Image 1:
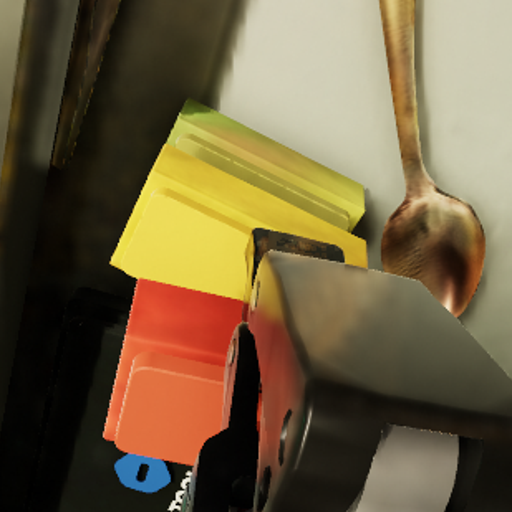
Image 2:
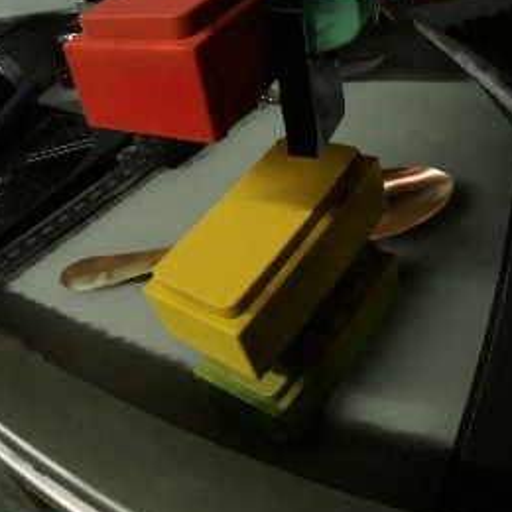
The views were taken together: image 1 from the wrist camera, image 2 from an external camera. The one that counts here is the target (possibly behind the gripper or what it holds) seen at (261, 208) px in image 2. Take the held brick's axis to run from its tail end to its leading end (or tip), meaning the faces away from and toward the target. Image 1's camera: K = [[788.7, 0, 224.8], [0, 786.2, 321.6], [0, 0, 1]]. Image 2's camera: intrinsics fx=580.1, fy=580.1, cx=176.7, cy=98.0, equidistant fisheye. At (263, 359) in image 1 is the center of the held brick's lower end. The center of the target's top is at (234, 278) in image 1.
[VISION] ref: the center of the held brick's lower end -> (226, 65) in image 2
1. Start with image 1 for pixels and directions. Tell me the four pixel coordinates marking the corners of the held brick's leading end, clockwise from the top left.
(138, 275), (421, 339), (369, 430), (115, 378)
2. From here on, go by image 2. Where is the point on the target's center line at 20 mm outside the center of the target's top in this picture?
(237, 144)
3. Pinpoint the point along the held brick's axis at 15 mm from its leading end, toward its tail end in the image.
(213, 4)
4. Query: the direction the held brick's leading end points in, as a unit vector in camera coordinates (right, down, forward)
[0.22, 0.88, 0.42]
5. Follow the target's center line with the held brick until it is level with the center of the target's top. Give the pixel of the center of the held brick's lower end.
(267, 181)
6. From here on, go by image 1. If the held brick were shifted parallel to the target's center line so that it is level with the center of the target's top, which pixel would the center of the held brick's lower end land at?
(274, 279)
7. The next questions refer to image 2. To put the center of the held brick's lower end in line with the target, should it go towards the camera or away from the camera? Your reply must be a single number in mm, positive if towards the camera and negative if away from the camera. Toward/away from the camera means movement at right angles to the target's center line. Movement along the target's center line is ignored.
9.9
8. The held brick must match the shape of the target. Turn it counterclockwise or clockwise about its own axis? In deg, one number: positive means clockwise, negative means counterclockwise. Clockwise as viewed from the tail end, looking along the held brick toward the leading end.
11
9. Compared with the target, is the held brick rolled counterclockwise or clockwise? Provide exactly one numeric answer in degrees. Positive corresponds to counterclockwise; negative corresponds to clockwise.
11
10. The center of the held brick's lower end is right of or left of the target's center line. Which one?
right
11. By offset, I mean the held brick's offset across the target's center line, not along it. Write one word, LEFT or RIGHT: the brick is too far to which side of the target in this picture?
RIGHT
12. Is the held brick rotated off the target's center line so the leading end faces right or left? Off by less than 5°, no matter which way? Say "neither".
left
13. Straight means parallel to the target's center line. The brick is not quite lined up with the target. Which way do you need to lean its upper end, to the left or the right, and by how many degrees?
To the left, 8°
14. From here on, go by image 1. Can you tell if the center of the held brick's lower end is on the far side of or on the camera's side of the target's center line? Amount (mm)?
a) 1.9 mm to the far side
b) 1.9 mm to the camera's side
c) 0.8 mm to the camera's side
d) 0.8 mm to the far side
b
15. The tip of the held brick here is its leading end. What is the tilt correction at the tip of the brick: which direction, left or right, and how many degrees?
Right, 5°
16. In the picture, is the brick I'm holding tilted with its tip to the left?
Yes
